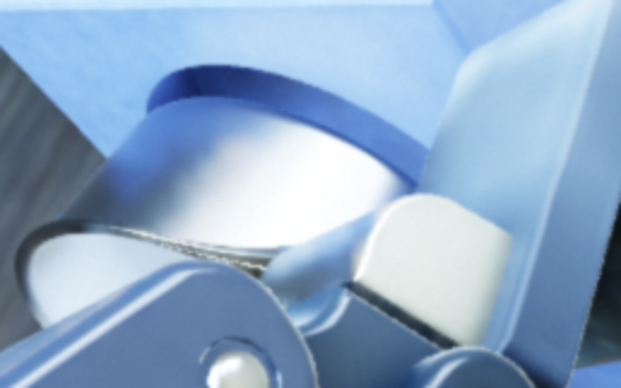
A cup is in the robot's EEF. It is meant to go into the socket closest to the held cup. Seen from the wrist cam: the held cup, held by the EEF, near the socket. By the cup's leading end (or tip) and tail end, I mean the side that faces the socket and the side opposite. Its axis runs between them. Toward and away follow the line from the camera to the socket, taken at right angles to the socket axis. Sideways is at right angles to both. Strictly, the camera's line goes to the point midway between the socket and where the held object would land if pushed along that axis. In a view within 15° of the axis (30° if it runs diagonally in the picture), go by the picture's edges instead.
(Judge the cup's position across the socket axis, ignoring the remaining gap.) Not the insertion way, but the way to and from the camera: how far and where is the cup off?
3.0 mm too far from the camera
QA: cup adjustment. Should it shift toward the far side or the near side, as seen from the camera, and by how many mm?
Near side, 3.0 mm
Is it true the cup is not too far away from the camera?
No
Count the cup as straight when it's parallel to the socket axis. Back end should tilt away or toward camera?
away
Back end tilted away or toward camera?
toward
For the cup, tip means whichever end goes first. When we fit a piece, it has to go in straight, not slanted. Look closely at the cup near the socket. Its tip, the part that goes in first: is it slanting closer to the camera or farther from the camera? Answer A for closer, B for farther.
B
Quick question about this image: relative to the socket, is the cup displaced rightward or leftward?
It's displaced leftward.
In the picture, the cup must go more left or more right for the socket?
More right
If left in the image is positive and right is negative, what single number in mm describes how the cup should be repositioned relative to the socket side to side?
-0.7 mm
